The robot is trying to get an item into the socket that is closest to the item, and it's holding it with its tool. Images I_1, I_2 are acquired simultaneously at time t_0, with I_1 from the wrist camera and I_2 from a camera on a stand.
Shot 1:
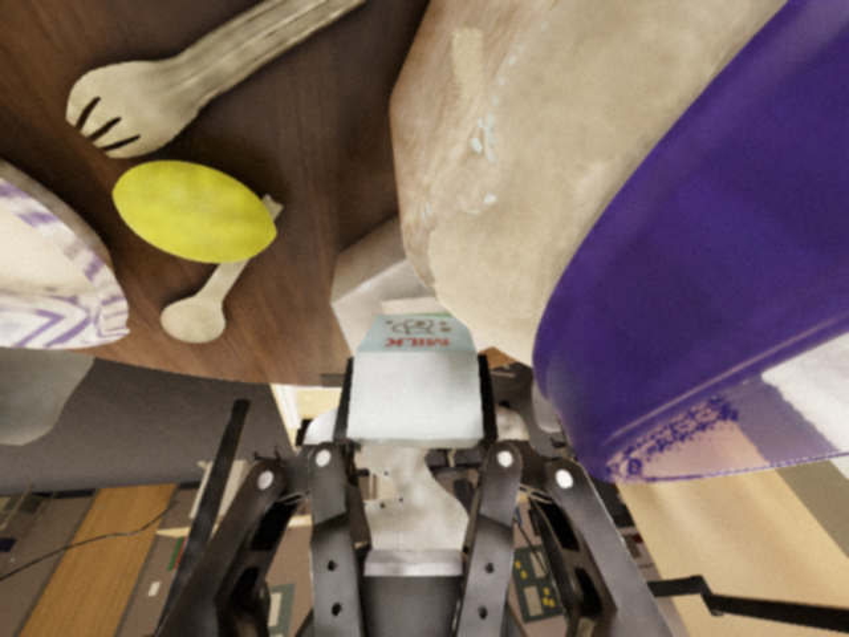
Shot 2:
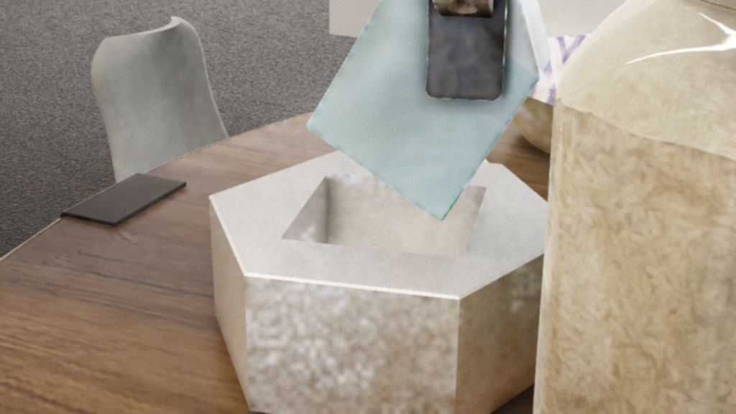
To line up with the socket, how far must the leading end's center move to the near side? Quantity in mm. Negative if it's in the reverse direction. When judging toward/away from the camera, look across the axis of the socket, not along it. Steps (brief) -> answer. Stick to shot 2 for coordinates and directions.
Shot 2: leading end at (386, 158), socket at (388, 211)
Shot 1: leading end at (421, 350), socket at (424, 327)
Let g be the gap along the axis, d the offset away from shot 2's camera, and s the offset to the right in shot 2
s ≈ -1.1 mm
In shot 2 it looks 17.1 mm out along the axis: 0.92 g + 0.4 d = 17.1
In shot 1 it looks -4.2 mm across the axis (right is positive): -0.99 d - 0.15 s = -4.2
Solving: g = 16.7 mm, d = 4.4 mm
Final answer: 4.4
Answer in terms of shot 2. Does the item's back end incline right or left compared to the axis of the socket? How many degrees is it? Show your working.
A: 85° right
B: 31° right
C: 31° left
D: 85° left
Leading end at (386, 158)
20 mm back along its center line: (419, 107)
If it were straight, that would be at (387, 98)
The difference has a component of 32.8 px right
At about 3.19 px/mm, that's 32.8 / 3.19 = 10.3 mm
Its back end leans asin(10.3 / 20) = 31° that way, so its leading end points left
Final answer: B
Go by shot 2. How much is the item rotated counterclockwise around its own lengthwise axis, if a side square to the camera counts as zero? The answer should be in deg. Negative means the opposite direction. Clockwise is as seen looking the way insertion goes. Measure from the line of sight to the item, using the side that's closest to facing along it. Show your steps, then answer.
Across its leading end, its midline runs from (321, 114) to (451, 202)
Square to the camera, that would run from (321, 115) to (451, 201)
So it's rolled about 2° clockwise
Final answer: -2
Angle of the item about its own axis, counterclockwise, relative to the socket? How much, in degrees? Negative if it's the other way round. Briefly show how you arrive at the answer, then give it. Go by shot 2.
Across its leading end, its midline runs from (321, 114) to (451, 202)
Matched to the socket, that would run from (321, 114) to (451, 201)
So it's rolled about 1° clockwise
Final answer: -1
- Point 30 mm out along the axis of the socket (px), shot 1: (430, 366)
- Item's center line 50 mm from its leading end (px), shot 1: (416, 398)
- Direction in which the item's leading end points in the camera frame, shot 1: [0.03, -0.33, 0.94]
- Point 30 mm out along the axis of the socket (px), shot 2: (390, 123)
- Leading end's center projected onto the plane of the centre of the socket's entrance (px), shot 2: (385, 206)
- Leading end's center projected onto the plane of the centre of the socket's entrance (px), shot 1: (418, 330)
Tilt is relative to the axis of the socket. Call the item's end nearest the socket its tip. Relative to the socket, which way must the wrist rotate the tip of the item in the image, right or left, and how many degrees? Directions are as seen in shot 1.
Left, 5 degrees
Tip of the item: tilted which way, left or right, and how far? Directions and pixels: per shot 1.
5° to the right
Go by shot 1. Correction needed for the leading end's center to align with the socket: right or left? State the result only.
Right
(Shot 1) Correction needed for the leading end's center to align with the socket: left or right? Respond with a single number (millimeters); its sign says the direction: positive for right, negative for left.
4.2
